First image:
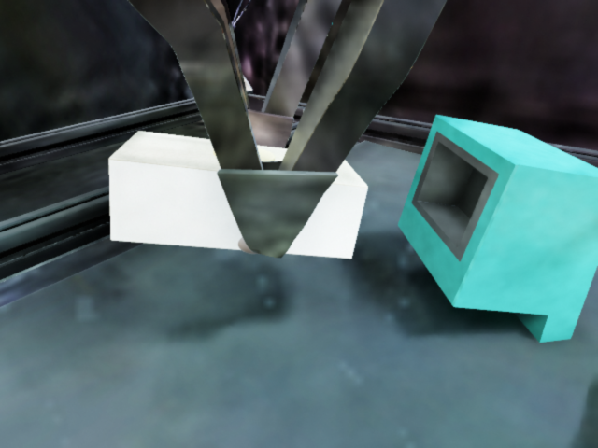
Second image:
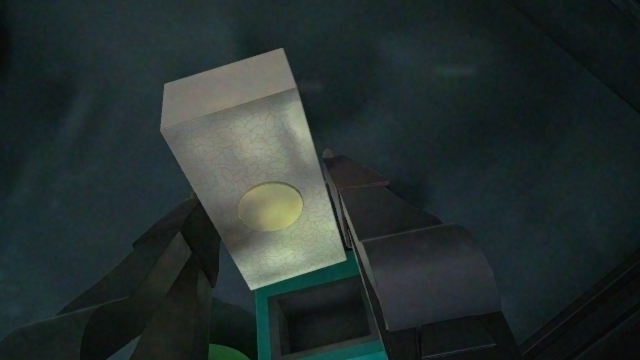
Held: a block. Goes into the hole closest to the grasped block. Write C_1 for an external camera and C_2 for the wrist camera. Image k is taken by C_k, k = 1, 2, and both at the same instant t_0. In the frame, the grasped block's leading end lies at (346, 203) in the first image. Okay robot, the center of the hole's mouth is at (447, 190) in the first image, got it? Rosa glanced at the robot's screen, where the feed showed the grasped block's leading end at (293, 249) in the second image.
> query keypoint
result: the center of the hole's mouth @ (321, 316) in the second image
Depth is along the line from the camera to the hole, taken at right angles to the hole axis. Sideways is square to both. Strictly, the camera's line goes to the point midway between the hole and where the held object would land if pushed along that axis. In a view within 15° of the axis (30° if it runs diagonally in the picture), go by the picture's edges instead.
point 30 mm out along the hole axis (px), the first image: (364, 178)
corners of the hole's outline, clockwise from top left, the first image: (438, 141), (488, 177), (457, 248), (417, 200)
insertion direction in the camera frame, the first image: [0.97, 0.12, 0.20]
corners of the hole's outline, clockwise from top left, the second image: (276, 300), (358, 280), (371, 334), (281, 356)
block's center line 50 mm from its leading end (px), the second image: (249, 143)
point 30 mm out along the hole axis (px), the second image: (303, 275)
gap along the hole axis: 35 mm
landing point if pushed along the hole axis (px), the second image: (314, 298)
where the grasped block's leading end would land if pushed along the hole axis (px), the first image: (440, 215)
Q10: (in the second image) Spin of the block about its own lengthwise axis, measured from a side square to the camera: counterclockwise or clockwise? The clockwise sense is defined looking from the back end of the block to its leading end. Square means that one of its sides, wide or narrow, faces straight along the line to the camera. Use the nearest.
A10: clockwise
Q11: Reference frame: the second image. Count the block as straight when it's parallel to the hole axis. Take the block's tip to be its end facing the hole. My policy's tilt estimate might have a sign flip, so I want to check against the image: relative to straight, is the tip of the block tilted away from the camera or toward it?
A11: The tip is tilted toward the camera.
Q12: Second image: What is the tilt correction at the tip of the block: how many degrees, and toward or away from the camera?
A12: 2° away from the camera
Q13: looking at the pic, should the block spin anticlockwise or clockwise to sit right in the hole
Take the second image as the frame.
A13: clockwise
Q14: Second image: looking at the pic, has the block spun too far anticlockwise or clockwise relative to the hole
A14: anticlockwise
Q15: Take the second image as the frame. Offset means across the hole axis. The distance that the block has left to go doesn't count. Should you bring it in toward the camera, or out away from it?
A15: In toward the camera
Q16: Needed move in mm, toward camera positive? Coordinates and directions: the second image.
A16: 9 mm
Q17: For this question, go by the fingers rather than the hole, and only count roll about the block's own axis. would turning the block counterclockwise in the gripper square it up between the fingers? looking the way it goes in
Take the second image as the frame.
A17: no
